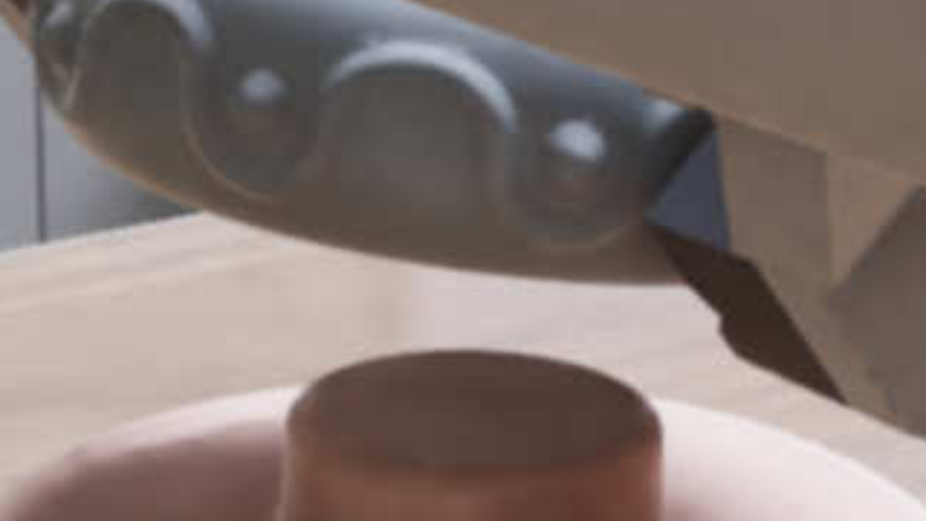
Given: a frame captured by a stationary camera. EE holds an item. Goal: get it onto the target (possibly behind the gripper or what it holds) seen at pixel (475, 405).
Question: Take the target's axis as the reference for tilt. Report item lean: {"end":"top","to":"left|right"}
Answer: {"end":"top","to":"right"}
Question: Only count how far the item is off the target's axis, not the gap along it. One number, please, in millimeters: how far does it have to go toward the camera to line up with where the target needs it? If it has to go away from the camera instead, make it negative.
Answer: +3.7 mm
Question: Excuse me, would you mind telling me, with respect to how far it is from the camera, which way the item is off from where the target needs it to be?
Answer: Too far from the camera
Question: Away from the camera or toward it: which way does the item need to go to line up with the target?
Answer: toward
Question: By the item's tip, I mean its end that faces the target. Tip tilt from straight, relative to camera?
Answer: 4° toward the camera.
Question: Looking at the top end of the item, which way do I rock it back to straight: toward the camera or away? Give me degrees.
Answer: Toward the camera, 4°
